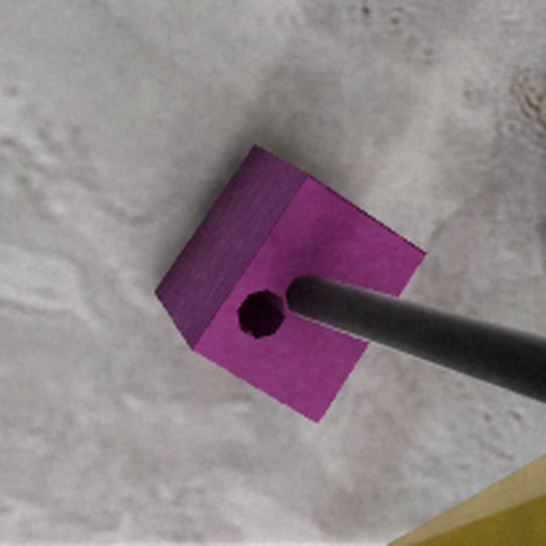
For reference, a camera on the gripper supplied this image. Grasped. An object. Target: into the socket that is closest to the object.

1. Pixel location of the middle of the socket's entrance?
[261, 314]

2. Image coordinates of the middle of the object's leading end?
[302, 294]

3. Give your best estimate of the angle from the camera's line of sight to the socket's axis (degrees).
20 degrees

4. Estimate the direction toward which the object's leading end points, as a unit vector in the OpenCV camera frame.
[-0.45, 0.09, 0.89]

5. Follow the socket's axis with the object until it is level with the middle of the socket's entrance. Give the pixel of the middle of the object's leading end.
[298, 290]

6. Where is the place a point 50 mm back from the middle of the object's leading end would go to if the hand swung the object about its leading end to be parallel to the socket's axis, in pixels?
[383, 367]

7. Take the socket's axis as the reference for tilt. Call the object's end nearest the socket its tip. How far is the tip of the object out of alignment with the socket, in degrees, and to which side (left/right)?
4 degrees, left

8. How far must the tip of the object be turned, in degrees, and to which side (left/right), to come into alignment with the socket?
4 degrees, right

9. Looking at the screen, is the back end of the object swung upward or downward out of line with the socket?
upward

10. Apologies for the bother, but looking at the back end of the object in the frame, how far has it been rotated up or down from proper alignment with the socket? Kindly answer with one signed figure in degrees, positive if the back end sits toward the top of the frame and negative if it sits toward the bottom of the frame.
+7°

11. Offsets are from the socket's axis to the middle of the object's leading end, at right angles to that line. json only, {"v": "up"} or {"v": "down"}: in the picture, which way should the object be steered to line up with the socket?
{"v": "down"}
